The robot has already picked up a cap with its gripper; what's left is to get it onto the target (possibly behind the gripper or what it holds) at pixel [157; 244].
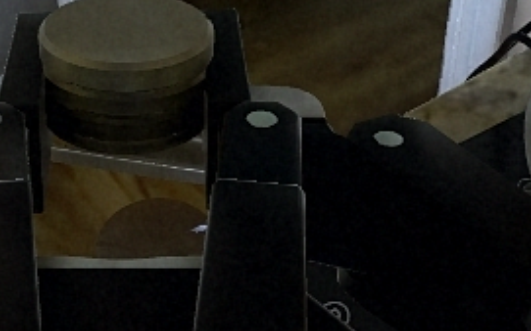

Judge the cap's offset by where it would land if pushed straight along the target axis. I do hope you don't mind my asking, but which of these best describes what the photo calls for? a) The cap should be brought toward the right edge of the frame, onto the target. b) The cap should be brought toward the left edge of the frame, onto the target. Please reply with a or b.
a
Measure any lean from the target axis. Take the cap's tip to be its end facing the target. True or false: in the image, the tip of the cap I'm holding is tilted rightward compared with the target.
False
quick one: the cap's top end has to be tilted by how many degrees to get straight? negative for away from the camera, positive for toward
+11°
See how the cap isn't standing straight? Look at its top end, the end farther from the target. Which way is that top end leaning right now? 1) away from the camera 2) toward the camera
1
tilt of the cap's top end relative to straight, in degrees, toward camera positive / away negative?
-11°
